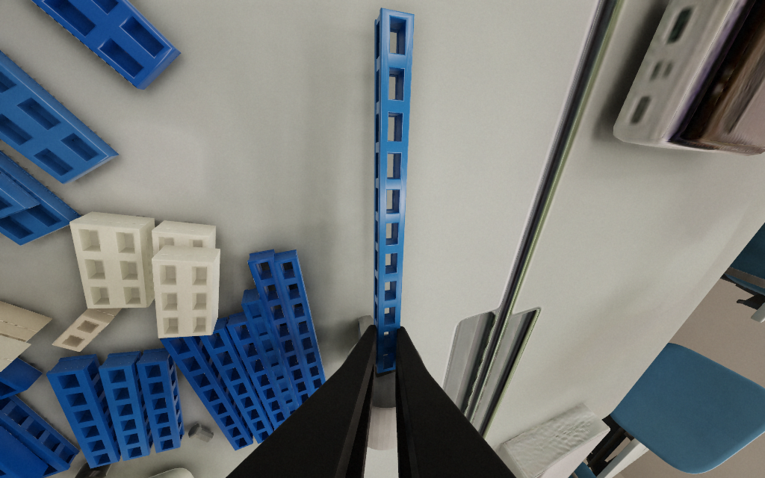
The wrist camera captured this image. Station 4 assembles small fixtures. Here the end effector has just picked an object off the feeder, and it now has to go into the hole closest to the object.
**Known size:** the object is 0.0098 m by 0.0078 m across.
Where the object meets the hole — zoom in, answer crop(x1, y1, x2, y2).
crop(310, 300, 450, 440)
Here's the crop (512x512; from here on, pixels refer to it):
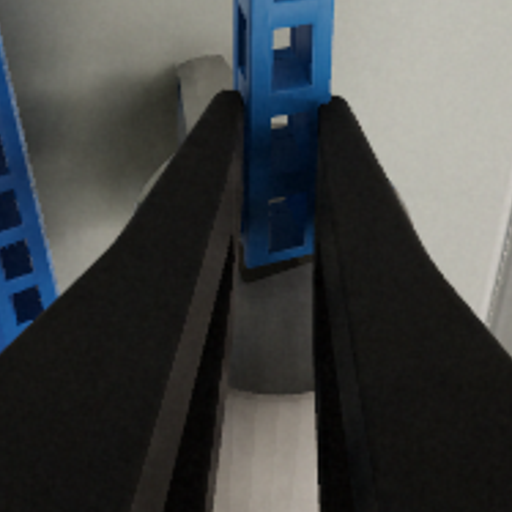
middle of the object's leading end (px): [277, 235]
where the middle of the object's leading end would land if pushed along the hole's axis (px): [275, 257]
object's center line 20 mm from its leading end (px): [280, 103]

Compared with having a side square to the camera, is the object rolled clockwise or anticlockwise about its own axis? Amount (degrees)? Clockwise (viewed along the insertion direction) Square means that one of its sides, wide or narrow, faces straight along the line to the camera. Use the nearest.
18° anticlockwise

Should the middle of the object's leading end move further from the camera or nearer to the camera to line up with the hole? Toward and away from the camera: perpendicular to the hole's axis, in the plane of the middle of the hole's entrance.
further

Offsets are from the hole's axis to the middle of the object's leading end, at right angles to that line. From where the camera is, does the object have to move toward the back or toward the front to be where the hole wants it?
back
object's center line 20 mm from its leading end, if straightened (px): [285, 120]

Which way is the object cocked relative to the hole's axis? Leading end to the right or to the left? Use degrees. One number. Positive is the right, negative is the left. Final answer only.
2

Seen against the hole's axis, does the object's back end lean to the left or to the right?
left

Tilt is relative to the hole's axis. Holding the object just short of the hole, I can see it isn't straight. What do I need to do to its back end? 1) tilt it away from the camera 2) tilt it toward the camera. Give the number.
2

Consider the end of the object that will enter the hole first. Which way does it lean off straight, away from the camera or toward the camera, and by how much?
Toward the camera, 7°

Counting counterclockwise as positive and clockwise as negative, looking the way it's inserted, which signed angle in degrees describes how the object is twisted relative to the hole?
-4°

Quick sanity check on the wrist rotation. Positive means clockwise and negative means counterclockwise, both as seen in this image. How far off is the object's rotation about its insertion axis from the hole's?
4°
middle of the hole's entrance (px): [273, 238]

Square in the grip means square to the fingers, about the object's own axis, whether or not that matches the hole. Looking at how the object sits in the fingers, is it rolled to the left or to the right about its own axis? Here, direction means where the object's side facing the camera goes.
right
